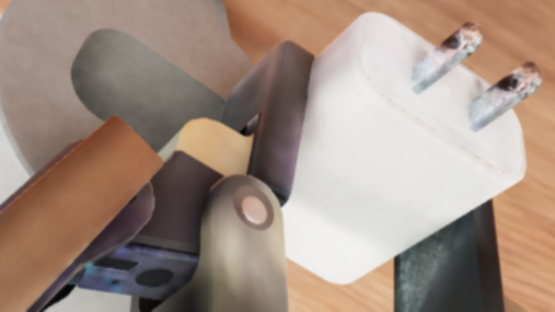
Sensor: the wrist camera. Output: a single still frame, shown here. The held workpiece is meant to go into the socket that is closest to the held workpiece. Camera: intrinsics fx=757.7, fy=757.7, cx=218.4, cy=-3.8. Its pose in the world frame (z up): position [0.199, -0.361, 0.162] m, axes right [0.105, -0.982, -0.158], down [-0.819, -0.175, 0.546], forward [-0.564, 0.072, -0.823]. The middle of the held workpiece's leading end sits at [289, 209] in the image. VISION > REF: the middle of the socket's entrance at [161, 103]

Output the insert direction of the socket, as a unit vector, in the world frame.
[-0.87, 0.49, 0.00]

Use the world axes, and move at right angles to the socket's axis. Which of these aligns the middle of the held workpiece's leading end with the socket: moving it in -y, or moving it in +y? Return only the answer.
+y

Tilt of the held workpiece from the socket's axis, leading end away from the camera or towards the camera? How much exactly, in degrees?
Away, 6°

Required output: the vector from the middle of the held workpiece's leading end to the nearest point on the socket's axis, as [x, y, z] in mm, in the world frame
[16.9, 29.9, -8.7]

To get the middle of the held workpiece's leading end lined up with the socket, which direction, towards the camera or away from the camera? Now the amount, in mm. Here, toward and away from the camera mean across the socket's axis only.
Towards, 7.0 mm

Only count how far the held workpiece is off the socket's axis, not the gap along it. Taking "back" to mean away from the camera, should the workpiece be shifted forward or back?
forward

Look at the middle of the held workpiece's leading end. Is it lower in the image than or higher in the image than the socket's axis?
Lower

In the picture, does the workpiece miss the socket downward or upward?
It misses downward in the picture.

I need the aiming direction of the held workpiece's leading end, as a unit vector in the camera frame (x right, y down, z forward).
[-0.52, 0.60, 0.61]

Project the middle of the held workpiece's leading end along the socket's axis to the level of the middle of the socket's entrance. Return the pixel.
[283, 214]

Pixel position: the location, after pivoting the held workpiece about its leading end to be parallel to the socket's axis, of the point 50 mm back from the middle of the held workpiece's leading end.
[464, 75]

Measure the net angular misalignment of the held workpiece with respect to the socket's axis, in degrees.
6°

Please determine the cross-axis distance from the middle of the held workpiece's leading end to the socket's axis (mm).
35.4 mm
